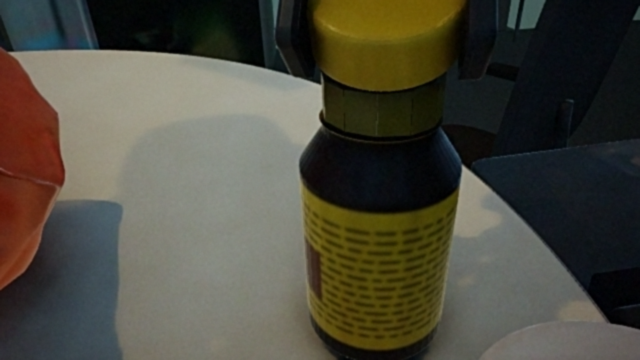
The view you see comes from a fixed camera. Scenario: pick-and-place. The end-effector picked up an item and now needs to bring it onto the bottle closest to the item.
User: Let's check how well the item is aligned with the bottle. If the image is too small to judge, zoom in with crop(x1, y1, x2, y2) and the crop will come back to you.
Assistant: crop(260, 0, 500, 240)
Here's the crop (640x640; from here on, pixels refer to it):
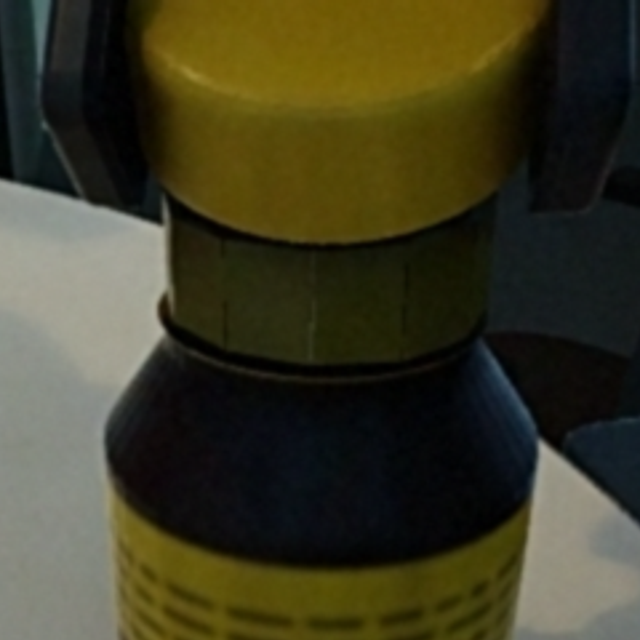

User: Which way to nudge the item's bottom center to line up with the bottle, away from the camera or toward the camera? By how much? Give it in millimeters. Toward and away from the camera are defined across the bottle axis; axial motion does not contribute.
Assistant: away, 0.4 mm

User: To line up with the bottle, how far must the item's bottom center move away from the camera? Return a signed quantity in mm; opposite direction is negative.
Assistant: +0.4

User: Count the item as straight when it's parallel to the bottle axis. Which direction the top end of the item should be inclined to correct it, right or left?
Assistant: It should be inclined to the right.

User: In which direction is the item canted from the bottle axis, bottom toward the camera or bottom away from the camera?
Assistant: away

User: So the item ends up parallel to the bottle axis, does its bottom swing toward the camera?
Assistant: yes
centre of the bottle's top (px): (326, 189)
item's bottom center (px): (335, 113)
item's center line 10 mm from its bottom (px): (334, 30)
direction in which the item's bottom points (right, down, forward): [0.12, 0.59, 0.80]
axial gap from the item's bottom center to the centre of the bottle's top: 8.3 mm
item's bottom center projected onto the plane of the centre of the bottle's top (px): (332, 190)
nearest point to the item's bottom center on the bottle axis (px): (329, 112)
